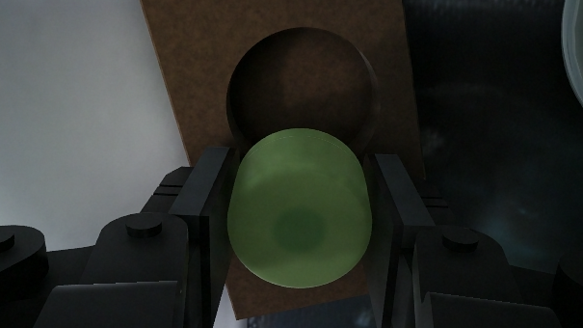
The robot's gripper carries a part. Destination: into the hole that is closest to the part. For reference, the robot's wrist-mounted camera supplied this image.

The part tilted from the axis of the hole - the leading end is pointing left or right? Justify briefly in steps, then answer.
Leading end at (300, 189)
10 mm back along its center line: (299, 211)
If it were straight, that would be at (302, 208)
The difference has a component of 3.4 px left
At about 4.84 px/mm, that's 3.4 / 4.84 = 0.7 mm
Its back end leans asin(0.7 / 10) = 4° that way, so its leading end points right
So: right
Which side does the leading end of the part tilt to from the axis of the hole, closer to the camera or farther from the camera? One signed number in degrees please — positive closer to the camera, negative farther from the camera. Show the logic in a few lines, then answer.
Leading end at (300, 189)
10 mm back along its center line: (299, 211)
If it were straight, that would be at (302, 208)
The difference has a component of 2.3 px farther from the camera
At about 4.4 px/mm, that's 2.3 / 4.4 = 0.5 mm
Its back end leans asin(0.5 / 10) = 3° that way, so its leading end points closer to the camera
So: +3
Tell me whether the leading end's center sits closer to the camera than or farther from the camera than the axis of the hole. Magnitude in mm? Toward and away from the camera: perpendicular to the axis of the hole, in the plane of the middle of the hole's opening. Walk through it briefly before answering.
Leading end at (300, 189), hole at (303, 107)
Gap along the axis ≈ 5.6 mm
Pushed straight in, it lands at (299, 180)
Its miss has a component of 71.1 px farther from the camera
Scale that way ≈ 4.17 px/mm
Offset = 71.1 / 4.17 = 17.1 mm
So: farther, 17.1 mm
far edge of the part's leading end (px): (310, 244)
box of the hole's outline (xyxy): [226, 27, 380, 179]
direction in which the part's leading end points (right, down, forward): [0.02, -0.42, 0.91]
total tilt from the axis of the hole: 5°
